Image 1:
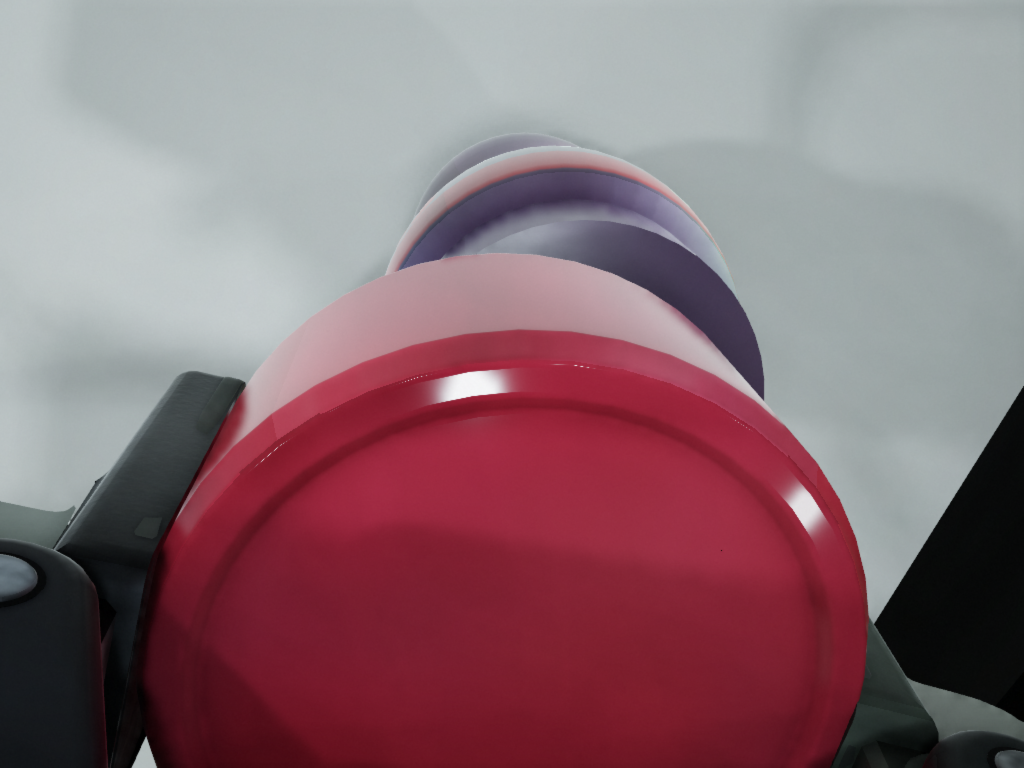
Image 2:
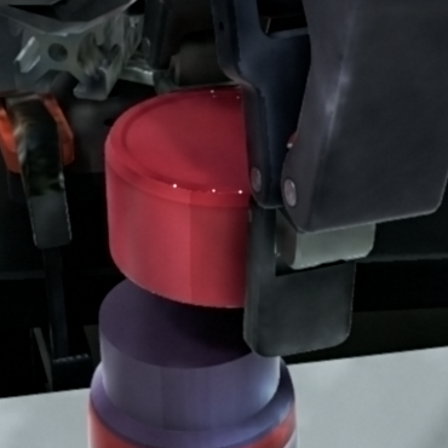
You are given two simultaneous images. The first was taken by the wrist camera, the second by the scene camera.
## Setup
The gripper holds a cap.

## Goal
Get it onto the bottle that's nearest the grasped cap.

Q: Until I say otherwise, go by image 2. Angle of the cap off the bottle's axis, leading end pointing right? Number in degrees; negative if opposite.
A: -1

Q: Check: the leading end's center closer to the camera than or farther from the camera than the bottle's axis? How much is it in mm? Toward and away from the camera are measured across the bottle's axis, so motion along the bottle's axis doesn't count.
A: Closer, 6.4 mm

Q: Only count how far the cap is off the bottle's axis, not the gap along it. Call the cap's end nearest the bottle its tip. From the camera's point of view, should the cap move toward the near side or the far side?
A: Toward the far side.

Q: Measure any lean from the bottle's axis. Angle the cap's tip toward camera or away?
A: away
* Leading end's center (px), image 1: [490, 521]
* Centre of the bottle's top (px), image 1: [579, 405]
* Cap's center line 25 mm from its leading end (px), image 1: [508, 678]
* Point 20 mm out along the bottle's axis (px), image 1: [599, 470]
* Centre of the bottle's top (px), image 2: [188, 312]
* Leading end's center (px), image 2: [226, 244]
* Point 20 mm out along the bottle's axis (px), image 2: [185, 241]
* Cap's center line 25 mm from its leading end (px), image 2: [226, 144]
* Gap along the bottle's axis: 23.1 mm
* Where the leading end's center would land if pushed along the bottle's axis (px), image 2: [227, 328]
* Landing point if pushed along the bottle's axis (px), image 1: [487, 438]

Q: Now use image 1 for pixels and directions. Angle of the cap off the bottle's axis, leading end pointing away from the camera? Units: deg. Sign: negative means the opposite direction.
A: -3

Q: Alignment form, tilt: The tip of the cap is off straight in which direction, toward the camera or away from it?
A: The tip is off straight by 3° toward the camera.
